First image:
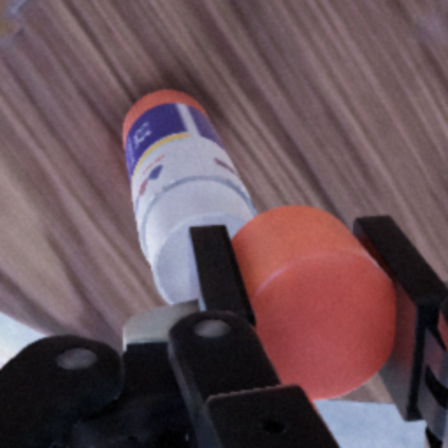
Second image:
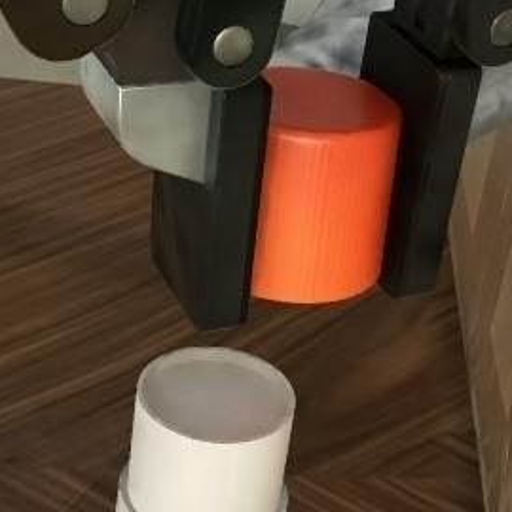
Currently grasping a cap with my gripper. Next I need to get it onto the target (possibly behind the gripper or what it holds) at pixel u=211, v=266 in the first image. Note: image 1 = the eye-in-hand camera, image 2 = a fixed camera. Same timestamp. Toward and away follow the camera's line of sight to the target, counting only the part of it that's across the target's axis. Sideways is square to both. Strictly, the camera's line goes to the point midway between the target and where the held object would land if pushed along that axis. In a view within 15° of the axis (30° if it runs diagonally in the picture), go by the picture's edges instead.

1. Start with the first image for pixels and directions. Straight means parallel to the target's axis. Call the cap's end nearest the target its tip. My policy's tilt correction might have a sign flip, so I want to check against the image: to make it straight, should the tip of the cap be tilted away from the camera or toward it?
The tip should be tilted toward the camera.
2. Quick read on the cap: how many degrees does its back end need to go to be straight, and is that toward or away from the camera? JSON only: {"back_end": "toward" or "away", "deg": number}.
{"back_end": "away", "deg": 4}
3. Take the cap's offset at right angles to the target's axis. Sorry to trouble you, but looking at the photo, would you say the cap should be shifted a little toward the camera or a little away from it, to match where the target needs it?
away
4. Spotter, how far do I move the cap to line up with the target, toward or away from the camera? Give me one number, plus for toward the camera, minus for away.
-1.1 mm
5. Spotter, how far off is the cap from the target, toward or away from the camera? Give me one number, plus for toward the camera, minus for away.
+1.1 mm
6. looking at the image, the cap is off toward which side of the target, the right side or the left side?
the right side
